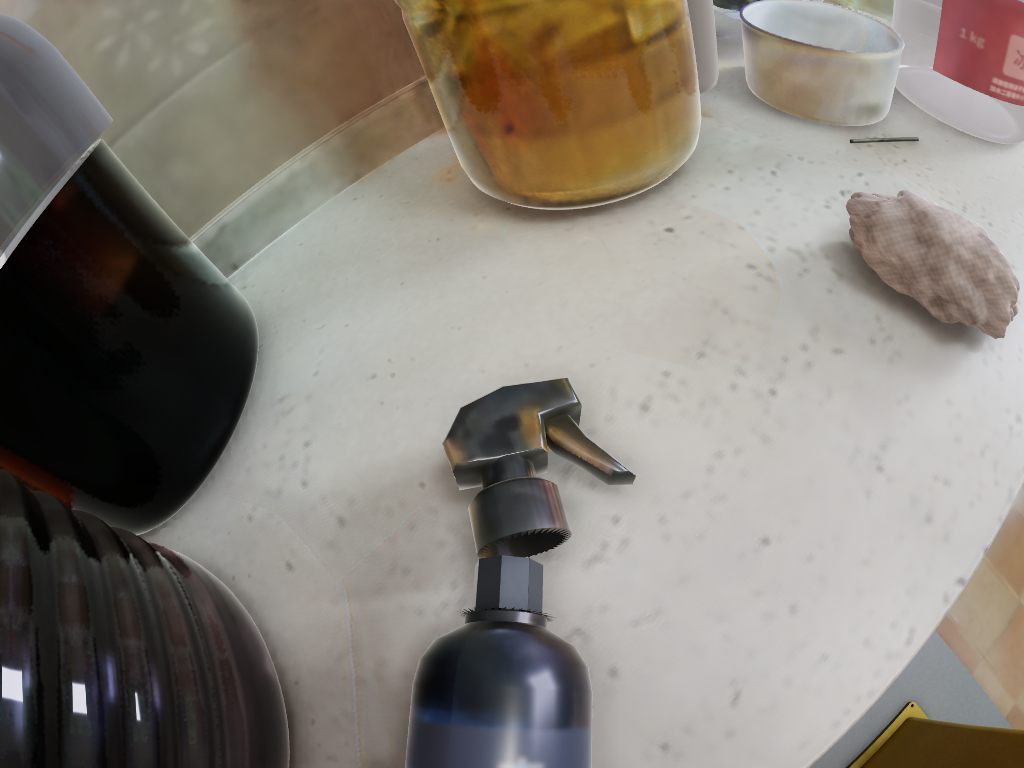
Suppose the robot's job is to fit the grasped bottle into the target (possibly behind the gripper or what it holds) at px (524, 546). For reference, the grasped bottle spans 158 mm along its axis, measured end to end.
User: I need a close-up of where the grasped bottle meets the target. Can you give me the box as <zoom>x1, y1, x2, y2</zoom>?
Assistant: <zoom>330, 380, 700, 750</zoom>
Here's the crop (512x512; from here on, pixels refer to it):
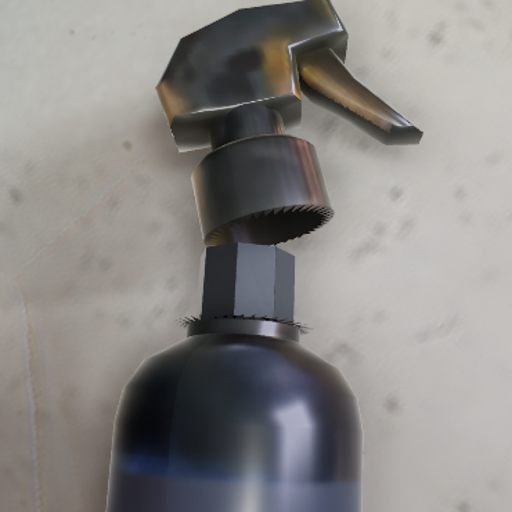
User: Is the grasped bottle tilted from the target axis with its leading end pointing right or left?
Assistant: right
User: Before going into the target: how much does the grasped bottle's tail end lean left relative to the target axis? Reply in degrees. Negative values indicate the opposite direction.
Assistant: 14
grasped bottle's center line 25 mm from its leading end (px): [241, 368]
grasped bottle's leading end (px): [247, 257]
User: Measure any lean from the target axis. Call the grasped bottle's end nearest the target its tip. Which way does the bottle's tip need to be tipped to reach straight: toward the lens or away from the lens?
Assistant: Toward the lens, by 4°.
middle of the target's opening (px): [269, 230]
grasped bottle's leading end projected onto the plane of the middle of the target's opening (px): [242, 236]
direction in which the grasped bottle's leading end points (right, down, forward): [0.04, -0.78, 0.62]
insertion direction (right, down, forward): [-0.21, -0.79, 0.57]
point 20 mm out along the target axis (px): [290, 316]
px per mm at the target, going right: 4.5
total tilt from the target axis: 15°
